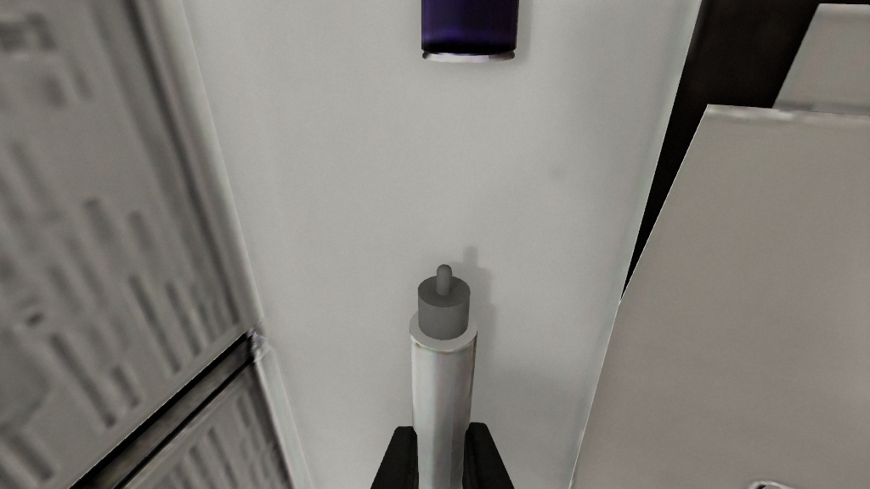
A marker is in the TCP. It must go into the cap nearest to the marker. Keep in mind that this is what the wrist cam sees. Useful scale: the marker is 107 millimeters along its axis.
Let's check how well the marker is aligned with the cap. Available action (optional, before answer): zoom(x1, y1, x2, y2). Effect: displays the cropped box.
zoom(230, 0, 670, 440)
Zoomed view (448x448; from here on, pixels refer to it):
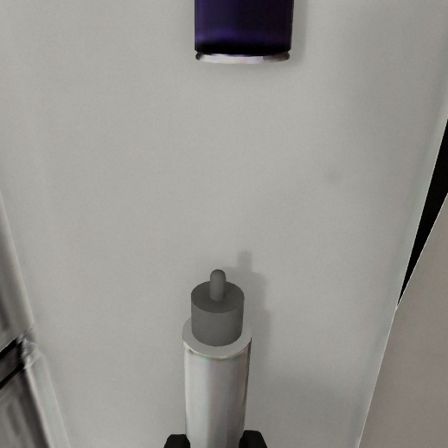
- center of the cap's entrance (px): x=242, y=57
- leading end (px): x=218, y=270
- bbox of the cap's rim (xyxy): [203, 53, 281, 62]
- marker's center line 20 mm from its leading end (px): x=216, y=356
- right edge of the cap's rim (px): x=281, y=57
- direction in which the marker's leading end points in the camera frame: [0.01, -0.85, -0.52]
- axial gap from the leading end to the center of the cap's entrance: 32.2 mm
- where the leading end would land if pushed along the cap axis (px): x=219, y=61
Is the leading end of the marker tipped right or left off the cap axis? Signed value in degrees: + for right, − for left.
0.9
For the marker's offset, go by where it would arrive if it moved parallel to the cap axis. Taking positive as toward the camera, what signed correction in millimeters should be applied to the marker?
-4.0 mm
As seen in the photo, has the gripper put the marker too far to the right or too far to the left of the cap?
It has put it too far to the left.
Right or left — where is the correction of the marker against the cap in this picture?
Right
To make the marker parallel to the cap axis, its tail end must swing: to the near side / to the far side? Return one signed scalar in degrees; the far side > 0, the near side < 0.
-1.1
